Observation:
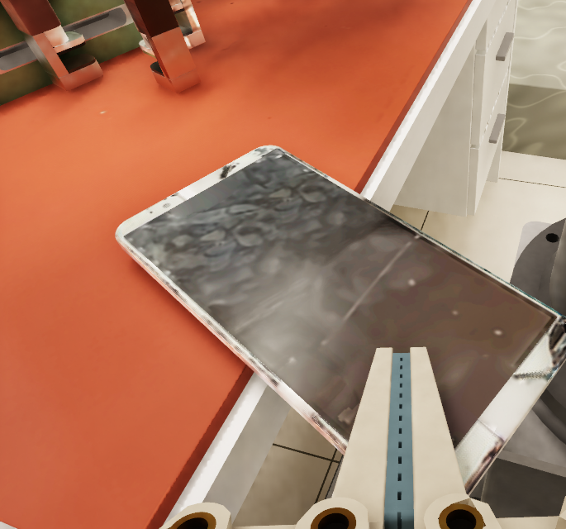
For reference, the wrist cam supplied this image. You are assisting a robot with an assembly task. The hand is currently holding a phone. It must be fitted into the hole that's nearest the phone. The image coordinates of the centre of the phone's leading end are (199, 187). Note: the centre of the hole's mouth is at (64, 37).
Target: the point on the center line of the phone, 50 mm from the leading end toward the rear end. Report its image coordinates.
(275, 243)

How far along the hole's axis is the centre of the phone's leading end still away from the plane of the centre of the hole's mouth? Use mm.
166.7 mm

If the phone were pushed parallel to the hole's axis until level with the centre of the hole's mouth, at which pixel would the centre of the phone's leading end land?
(20, 79)

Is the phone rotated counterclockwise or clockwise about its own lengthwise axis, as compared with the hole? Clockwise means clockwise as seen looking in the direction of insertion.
clockwise

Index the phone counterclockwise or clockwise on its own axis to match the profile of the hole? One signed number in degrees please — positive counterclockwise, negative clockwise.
+2

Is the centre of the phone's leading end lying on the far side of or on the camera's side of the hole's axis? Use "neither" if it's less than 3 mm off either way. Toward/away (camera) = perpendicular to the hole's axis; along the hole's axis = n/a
camera's side
